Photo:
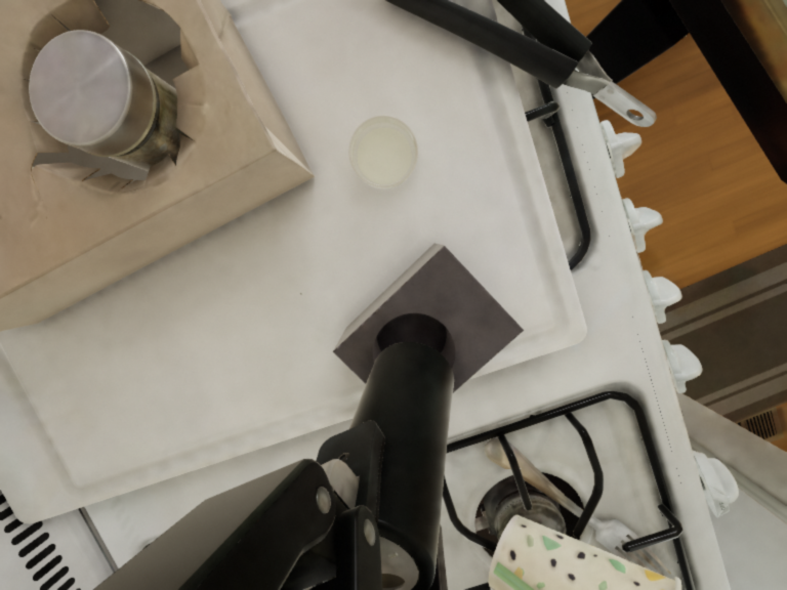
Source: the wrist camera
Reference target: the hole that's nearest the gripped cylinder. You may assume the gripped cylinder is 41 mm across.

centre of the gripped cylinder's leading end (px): [412, 376]
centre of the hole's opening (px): [414, 353]
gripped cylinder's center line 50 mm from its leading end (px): [393, 453]
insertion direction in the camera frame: [0.01, -0.16, 0.99]
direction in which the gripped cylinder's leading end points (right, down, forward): [0.19, -0.40, 0.90]
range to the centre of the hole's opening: 20.9 cm
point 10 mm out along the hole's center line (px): [414, 359]
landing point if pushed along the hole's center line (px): [411, 366]

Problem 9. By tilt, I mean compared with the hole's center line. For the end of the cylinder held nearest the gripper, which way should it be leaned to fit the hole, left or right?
right

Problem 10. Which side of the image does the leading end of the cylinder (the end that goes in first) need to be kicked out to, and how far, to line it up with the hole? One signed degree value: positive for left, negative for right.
12°

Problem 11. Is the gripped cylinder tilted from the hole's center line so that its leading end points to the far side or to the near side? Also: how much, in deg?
near side, 14 deg

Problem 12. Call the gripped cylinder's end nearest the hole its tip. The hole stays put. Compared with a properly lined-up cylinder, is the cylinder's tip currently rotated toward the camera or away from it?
The tip is rotated 14° toward the camera.

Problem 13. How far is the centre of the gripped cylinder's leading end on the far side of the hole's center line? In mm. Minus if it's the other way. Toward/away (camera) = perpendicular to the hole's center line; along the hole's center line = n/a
7.0

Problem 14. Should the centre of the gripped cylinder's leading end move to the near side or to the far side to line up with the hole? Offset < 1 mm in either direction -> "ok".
near side
